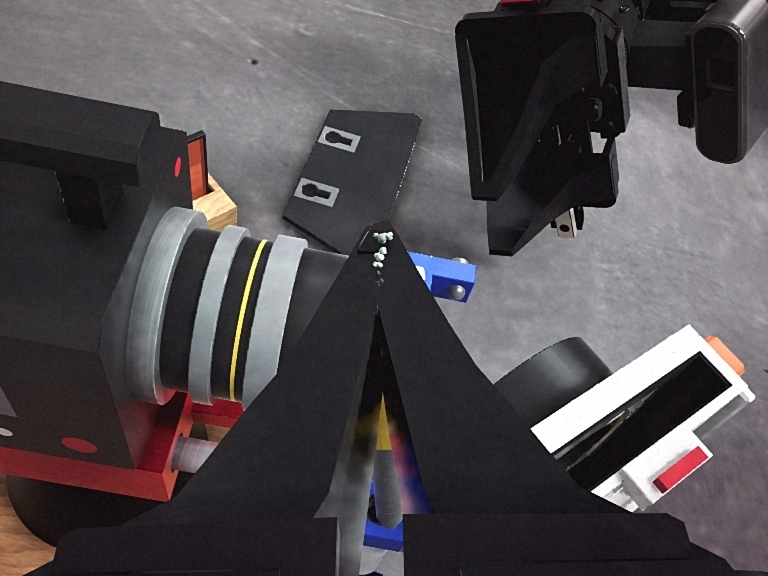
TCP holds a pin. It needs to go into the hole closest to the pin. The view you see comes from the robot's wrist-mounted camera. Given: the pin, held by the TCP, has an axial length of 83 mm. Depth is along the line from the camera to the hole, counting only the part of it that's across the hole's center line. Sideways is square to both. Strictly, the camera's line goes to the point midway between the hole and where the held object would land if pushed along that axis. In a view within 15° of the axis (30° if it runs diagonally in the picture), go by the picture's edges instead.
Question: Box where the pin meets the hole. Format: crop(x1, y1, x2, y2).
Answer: crop(330, 406, 500, 576)
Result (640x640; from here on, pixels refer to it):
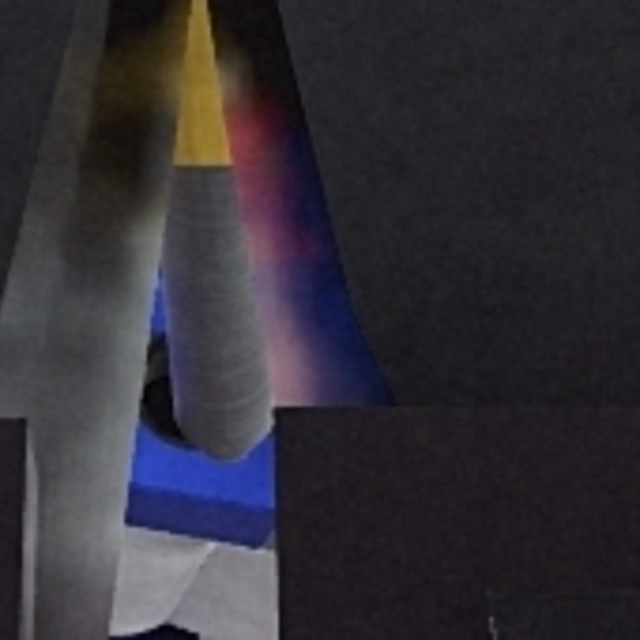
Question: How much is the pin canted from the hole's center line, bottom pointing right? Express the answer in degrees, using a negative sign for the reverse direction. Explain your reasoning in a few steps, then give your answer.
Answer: Bottom at (227, 436)
50 mm back along its center line: (204, 63)
If it were straight, that would be at (366, 147)
The difference has a component of 182.5 px left
At about 18.15 px/mm, that's 182.5 / 18.15 = 10.1 mm
Its rear end leans asin(10.1 / 50) = 12° that way, so its bottom points right
So: 12
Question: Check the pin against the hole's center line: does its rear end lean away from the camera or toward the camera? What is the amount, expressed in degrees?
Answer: 1 deg away
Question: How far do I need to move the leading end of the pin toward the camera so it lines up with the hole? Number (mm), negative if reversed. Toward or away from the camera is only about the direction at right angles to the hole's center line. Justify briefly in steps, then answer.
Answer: Bottom at (227, 436), hole at (192, 387)
Gap along the axis ≈ 12.0 mm
Pushed straight in, it lands at (201, 488)
Its miss has a component of 86.8 px toward the camera
Scale that way ≈ 13.38 px/mm
Offset = 86.8 / 13.38 = 6.5 mm
So: -6.5
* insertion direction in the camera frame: [-0.15, 0.56, 0.81]
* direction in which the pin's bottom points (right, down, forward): [0.03, 0.65, 0.76]
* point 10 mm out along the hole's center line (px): (213, 340)
